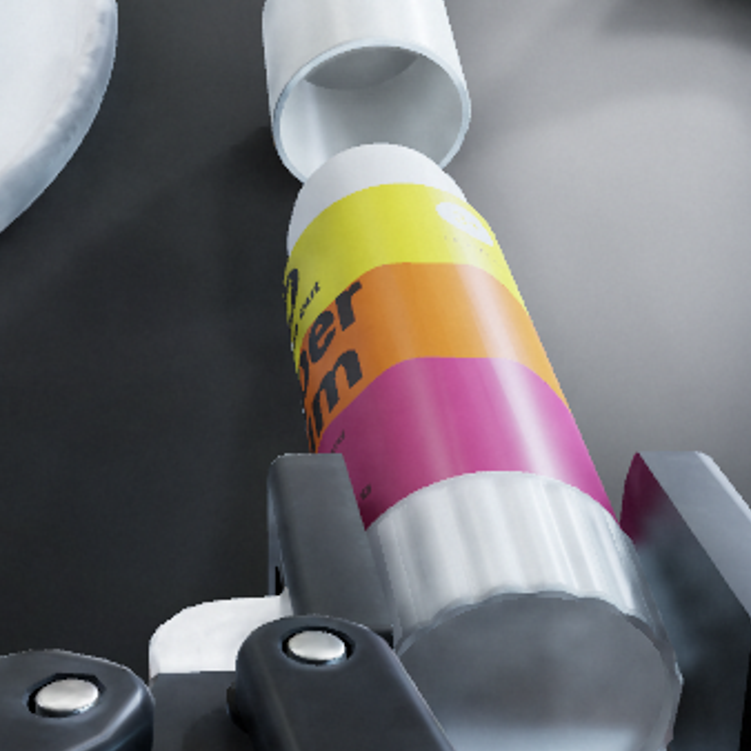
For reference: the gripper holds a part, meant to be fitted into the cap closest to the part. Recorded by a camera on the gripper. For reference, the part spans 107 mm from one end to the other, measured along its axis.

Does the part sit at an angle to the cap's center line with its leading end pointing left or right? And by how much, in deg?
left, 3°
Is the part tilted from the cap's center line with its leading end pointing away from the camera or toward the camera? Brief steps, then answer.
If it were straight, the part would be seen about 40° from end-on
It's seen about 26° from end-on
Its tail end leans 40 - 26 = 14° toward the camera, so its leading end points away from the camera
So: away
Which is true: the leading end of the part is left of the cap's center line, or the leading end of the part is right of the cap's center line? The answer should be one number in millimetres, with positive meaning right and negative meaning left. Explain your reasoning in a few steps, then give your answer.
Leading end at (374, 219), cap at (371, 122)
Gap along the axis ≈ 22.8 mm
Pushed straight in, it lands at (357, 125)
Its miss has a component of 13.5 px left
Scale that way ≈ 6.58 px/mm
Offset = 13.5 / 6.58 = 2.1 mm
So: -2.1
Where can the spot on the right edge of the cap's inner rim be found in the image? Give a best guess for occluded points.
(462, 104)
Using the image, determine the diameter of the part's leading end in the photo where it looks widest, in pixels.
167 px
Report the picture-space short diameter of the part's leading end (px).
148 px
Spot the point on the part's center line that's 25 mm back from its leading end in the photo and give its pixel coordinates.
(397, 299)
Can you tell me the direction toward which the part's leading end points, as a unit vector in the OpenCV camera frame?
[-0.01, -0.51, 0.86]
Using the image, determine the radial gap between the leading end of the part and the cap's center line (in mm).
2.0 mm
